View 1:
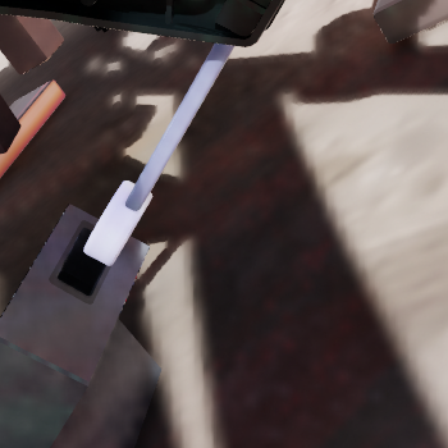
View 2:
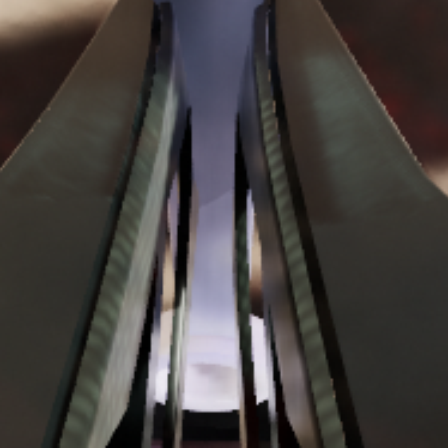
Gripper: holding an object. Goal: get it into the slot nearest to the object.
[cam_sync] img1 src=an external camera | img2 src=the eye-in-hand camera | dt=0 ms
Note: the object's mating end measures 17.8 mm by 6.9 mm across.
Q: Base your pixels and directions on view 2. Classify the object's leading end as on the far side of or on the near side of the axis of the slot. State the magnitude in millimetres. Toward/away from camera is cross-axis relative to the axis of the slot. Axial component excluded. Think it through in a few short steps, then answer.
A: View 2: leading end at x=209, y=390, slot at x=207, y=413
View 1: leading end at x=100, y=254, slot at x=87, y=260
Let g be the gap along the axis, d the offset away from view 2's camera, and s the offset to the right in view 2
s ≈ -0.5 mm
In view 2 it looks 3.1 mm out along the axis: 0.42 g + 0.91 d = 3.1
In view 1 it looks 2.6 mm out along the axis: 0.75 g - 0.16 d - 0.65 s = 2.6
Solving: g = 3.4 mm, d = 1.8 mm
Answer: 1.8 mm to the far side
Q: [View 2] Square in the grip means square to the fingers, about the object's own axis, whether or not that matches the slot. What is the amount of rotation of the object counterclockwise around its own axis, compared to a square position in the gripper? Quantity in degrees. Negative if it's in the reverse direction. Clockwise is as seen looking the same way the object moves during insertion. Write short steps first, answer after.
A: Across its leading end, its midline runs from x=171, y=389 to x=247, y=391
Square in the fingers, that would run from x=171, y=390 to x=247, y=390
So it's rolled about 1° clockwise
Answer: -1
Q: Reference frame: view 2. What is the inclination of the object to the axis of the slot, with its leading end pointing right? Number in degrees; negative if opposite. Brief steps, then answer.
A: Leading end at x=209, y=390
50 mm back along its center line: x=202, y=173
If it were straight, that would be at x=264, y=180
The difference has a component of 61.1 px left
At about 10.43 px/mm, that's 61.1 / 10.43 = 5.9 mm
Its back end leans asin(5.9 / 50) = 7° that way, so its leading end points right
Answer: +7
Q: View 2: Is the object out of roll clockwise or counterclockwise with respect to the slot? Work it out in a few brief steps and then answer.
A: Across its leading end, its midline runs from x=171, y=389 to x=247, y=391
Matched to the slot, that would run from x=171, y=391 to x=247, y=389
So it's rolled about 3° clockwise
Answer: clockwise
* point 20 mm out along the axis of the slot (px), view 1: x=121, y=195
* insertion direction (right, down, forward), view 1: [-0.45, 0.64, 0.62]
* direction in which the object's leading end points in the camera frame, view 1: [-0.48, 0.70, 0.53]
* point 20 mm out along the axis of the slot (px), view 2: x=225, y=348
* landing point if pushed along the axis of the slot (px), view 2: x=206, y=401
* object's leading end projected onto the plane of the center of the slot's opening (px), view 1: x=94, y=264
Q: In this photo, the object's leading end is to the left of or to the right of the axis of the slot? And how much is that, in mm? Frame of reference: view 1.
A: 1.9 mm right
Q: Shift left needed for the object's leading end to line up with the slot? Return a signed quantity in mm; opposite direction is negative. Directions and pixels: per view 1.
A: +1.9
